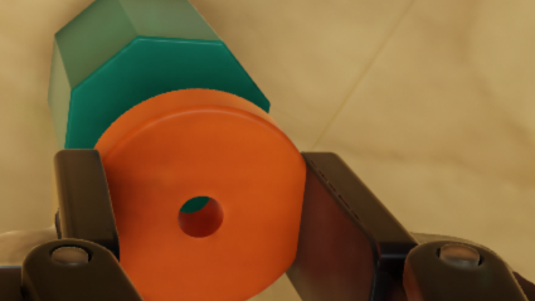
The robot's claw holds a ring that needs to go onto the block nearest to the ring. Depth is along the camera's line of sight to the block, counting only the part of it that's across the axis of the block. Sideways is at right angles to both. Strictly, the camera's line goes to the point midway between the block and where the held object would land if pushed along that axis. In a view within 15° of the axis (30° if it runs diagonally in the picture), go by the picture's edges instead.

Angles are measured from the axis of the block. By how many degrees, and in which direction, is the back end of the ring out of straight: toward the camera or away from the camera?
2°, toward the camera
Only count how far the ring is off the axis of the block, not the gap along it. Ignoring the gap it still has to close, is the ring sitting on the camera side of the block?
No
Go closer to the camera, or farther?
Closer.
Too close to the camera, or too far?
Too far.
